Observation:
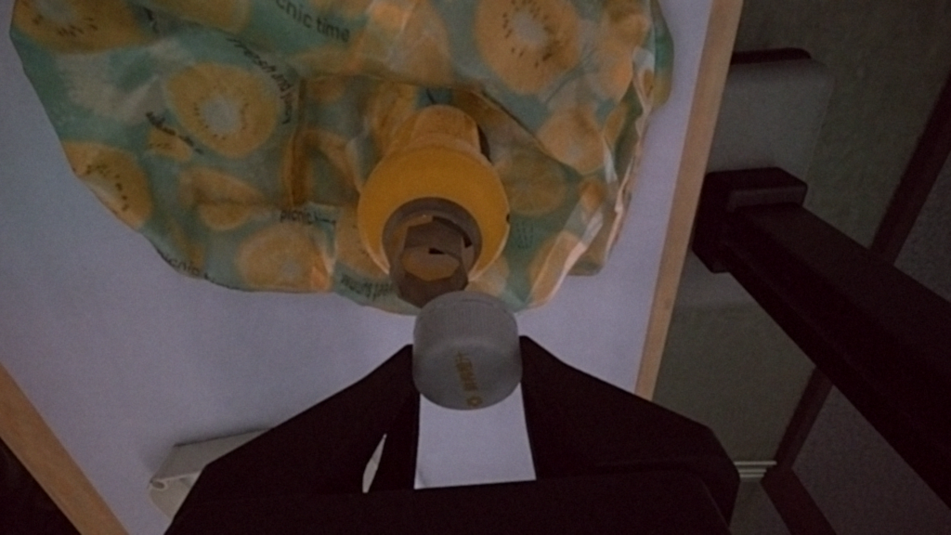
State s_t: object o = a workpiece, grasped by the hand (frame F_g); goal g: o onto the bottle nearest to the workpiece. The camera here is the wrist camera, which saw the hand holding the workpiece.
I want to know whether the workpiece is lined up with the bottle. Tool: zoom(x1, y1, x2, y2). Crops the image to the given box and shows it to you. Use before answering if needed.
zoom(350, 150, 620, 420)
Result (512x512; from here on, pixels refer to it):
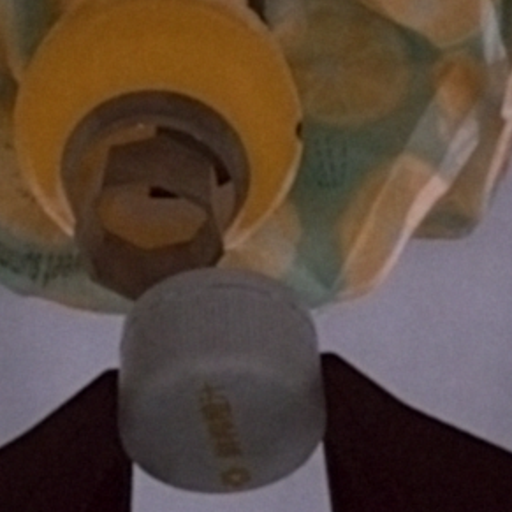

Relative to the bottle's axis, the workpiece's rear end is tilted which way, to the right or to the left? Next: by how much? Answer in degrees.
Right, 2°

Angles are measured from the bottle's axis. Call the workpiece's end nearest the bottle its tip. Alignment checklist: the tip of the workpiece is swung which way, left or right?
left

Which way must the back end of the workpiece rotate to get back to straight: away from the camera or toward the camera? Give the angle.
Toward the camera, 7°

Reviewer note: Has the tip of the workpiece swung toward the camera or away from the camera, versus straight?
The tip has swung 7° toward the camera.

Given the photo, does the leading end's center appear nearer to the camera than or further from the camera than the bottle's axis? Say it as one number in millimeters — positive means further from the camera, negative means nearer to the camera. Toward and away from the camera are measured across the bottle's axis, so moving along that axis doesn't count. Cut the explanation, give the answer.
7.4

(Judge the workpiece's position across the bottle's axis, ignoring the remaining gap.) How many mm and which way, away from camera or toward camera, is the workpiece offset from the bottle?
7.4 mm away from the camera.

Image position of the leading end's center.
[218, 339]

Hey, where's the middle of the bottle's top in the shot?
[149, 244]

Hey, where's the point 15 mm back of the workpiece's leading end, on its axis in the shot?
[222, 413]

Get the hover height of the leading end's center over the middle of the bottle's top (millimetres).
16.0 mm

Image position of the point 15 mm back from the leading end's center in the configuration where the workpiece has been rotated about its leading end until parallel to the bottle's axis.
[220, 404]

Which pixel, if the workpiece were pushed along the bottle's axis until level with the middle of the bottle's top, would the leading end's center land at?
[217, 281]
